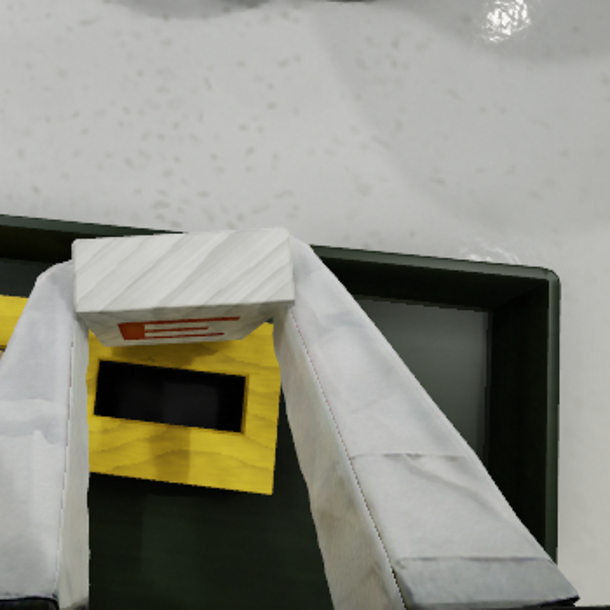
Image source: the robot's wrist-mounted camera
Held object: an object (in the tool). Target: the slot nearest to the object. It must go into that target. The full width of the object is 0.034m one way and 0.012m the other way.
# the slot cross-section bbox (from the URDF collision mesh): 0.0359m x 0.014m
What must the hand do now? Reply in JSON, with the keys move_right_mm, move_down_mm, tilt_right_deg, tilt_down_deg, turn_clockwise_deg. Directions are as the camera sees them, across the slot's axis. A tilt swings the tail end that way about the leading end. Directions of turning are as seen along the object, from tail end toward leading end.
{"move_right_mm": -0.7, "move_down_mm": 18.2, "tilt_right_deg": -1, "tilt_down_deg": -1, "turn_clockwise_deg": 9}

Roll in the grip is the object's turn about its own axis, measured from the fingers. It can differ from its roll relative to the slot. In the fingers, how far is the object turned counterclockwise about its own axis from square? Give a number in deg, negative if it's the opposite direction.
0

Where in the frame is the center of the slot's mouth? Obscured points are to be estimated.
(169, 395)

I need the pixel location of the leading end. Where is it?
(171, 318)

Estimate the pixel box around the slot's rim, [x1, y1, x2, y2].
[90, 357, 248, 434]

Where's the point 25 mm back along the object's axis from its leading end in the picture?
(175, 301)

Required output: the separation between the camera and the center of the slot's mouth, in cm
15.7 cm

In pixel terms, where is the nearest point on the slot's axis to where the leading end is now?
(169, 395)

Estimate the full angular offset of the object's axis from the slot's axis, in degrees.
1
